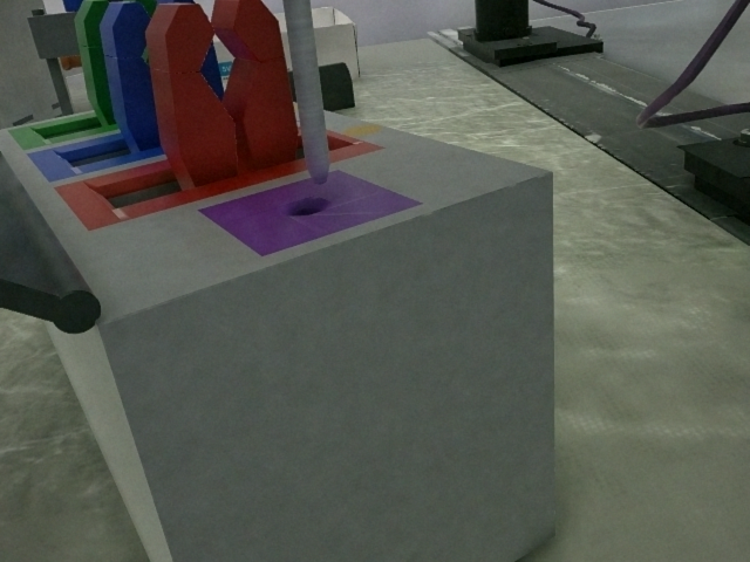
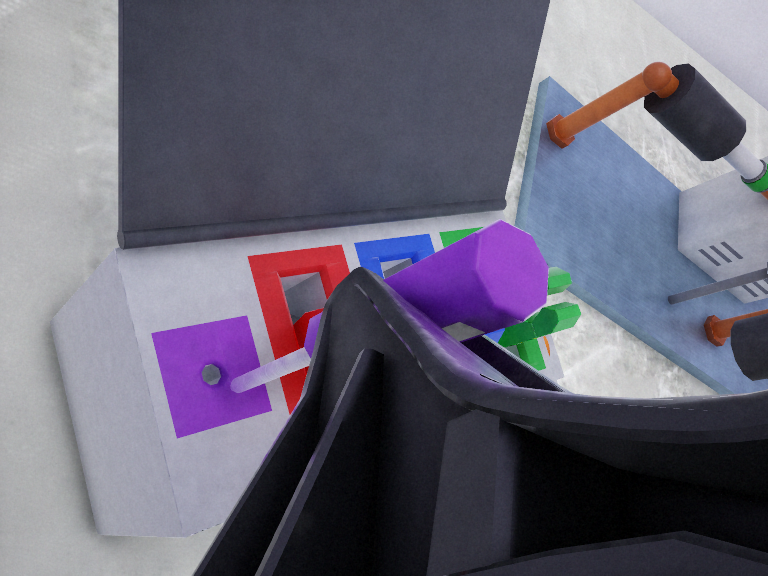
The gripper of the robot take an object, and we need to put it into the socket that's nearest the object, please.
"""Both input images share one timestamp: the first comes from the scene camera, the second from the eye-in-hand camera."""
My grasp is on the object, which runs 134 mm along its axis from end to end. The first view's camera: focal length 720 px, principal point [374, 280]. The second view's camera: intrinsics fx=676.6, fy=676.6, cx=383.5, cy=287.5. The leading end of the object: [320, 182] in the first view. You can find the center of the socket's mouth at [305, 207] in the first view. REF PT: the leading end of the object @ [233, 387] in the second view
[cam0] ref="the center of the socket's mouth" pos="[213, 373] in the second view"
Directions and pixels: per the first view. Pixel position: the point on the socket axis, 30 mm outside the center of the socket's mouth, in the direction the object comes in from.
[280, 52]

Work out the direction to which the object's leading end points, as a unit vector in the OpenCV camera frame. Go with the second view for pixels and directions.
[-0.53, 0.27, 0.80]

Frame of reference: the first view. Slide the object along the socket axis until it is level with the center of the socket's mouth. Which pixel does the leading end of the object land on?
[322, 194]

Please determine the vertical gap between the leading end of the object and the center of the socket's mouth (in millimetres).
2.5

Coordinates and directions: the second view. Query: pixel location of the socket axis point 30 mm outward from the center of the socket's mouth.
[253, 355]

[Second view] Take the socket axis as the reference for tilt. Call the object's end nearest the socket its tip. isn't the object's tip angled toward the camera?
no

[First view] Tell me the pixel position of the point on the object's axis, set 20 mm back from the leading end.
[307, 85]

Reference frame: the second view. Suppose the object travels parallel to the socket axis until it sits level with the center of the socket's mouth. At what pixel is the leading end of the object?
[230, 388]

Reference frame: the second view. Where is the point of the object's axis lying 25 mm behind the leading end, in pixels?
[263, 374]

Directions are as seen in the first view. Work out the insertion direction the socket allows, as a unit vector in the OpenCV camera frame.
[0.11, 0.90, 0.43]

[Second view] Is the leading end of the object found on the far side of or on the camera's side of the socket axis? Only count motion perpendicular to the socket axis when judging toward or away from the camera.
Far side
